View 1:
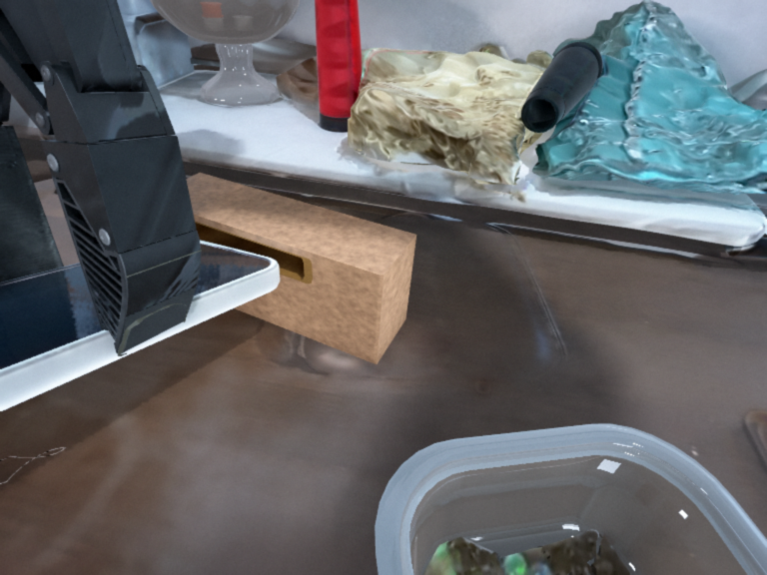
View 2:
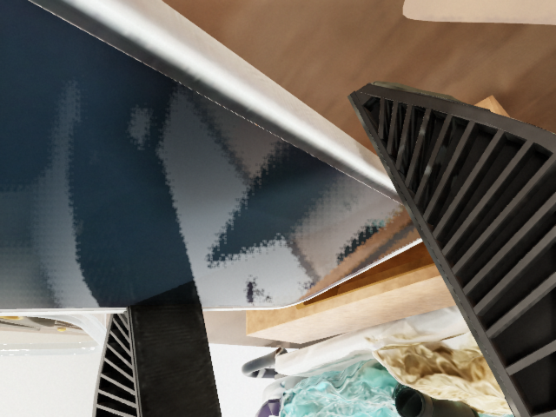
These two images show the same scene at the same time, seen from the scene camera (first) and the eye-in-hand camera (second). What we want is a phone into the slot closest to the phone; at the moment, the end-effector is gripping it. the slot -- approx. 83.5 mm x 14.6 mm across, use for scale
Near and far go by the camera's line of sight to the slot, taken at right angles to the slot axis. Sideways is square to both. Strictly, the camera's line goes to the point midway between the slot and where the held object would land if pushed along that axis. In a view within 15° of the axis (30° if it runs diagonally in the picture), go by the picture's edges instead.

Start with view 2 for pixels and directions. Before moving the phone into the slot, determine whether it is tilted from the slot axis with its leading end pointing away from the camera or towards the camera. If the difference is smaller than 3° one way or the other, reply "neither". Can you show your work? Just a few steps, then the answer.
If it were straight, the phone would be seen about 39° from end-on
It's seen about 26° from end-on
Its rear end leans 39 - 26 = 13° towards the camera, so its leading end points away from the camera
Final answer: Away
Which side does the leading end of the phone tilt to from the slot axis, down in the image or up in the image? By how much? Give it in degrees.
5° up
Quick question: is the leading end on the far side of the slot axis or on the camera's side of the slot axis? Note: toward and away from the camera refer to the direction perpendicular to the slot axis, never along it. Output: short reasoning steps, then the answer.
View 2: leading end at (358, 260), slot at (373, 265)
View 1: leading end at (235, 257), slot at (238, 247)
Let g be the gap along the axis, d the offset away from view 2's camera, and s the offset downward in view 2
s ≈ 0.4 mm
In view 2 it looks 6.4 mm out along the axis: 0.6 g + 0.8 d = 6.4
In view 1 it looks 4.2 mm out along the axis: 0.8 g - 0.13 d - 0.59 s = 4.2
Solving: g = 6.1 mm, d = 3.4 mm
Final answer: Far side
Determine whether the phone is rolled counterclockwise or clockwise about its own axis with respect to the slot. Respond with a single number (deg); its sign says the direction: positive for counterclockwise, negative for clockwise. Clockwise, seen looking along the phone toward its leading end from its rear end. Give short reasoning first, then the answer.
Across its leading end, its midline runs from (353, 248) to (363, 272)
Matched to the slot, that would run from (355, 247) to (361, 273)
So it's rolled about 9° counterclockwise
Final answer: 9
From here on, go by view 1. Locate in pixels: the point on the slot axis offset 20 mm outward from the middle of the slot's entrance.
(211, 266)
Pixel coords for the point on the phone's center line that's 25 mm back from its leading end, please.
(194, 270)
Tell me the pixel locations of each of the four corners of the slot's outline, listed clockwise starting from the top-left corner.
(176, 216), (303, 258), (304, 281), (181, 238)
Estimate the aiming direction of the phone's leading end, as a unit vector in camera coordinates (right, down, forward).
[0.52, -0.32, 0.79]
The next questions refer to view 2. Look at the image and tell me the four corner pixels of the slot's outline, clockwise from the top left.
(300, 276), (466, 211), (479, 248), (303, 306)
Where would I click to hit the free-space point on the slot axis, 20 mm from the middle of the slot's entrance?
(343, 253)
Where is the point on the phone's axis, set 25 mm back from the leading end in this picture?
(328, 254)
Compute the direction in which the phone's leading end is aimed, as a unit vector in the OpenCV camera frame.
[0.60, 0.19, 0.78]
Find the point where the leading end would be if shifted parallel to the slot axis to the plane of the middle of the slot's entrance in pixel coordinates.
(367, 263)
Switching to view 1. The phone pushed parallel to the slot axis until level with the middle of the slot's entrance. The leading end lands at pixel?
(242, 251)
